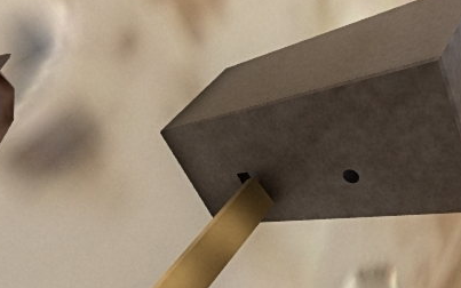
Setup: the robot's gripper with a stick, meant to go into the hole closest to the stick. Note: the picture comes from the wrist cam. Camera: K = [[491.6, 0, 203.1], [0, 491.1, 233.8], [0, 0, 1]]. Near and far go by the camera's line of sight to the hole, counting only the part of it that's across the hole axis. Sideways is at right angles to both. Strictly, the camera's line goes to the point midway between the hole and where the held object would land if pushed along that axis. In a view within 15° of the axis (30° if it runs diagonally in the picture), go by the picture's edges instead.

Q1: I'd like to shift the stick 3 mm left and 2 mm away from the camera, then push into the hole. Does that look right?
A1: No. Swing the stick's rear end 2° right, pivoting on its leading end. Roll it 13° clockwise, as seen from its rear end. Then make that move, and slide it straight in.
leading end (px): (260, 191)
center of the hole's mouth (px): (250, 188)
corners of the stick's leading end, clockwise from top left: (246, 179), (254, 176), (274, 203), (267, 206)
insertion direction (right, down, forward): [0.53, -0.66, 0.54]
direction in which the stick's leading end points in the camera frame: [0.56, -0.64, 0.53]
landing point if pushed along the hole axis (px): (261, 190)
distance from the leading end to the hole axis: 3 mm
